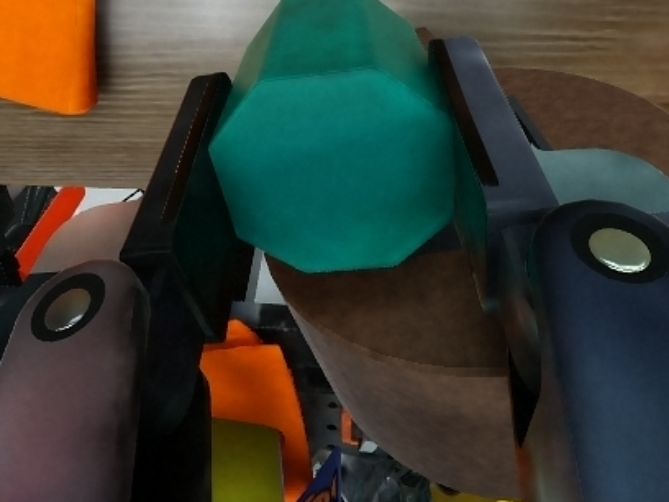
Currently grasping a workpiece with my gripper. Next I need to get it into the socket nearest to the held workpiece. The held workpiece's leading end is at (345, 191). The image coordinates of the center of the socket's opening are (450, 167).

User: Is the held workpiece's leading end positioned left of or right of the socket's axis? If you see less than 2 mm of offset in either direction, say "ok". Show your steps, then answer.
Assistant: Leading end at (345, 191), socket at (450, 167)
Gap along the axis ≈ 12.8 mm
Pushed straight in, it lands at (362, 234)
Its miss has a component of 103.7 px left
Scale that way ≈ 4.37 px/mm
Offset = 103.7 / 4.37 = 23.7 mm
Answer: left
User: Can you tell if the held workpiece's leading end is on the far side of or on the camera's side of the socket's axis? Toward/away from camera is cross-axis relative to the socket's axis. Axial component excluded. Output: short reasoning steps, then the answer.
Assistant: Leading end at (345, 191), socket at (450, 167)
Gap along the axis ≈ 12.8 mm
Pushed straight in, it lands at (362, 234)
Its miss has a component of 43.0 px towards the camera
Scale that way ≈ 2.97 px/mm
Offset = 43.0 / 2.97 = 14.5 mm
Answer: camera's side
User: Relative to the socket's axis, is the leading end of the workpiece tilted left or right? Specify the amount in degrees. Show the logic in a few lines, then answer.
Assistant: Leading end at (345, 191)
30 mm back along its center line: (326, 60)
If it were straight, that would be at (298, 66)
The difference has a component of 28.7 px right
At about 5.6 px/mm, that's 28.7 / 5.6 = 5.1 mm
Its back end leans asin(5.1 / 30) = 10° that way, so its leading end points left
Answer: left, 10 degrees
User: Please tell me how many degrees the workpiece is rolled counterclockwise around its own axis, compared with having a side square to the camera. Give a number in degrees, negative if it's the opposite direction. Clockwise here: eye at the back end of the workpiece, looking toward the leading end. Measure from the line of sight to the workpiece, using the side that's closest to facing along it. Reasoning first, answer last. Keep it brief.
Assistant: Across its leading end, its midline runs from (302, 195) to (390, 187)
Square to the camera, that would run from (302, 197) to (389, 185)
So it's rolled about 3° clockwise
Answer: -3
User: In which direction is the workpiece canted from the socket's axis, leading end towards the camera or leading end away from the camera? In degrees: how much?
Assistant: 0 degrees
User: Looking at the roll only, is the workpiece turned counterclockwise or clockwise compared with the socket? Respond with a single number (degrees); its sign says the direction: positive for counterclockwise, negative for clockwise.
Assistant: 1
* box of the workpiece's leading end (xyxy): [296, 133, 405, 274]
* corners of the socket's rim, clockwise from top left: (362, 137), (508, 101), (586, 215), (374, 255)
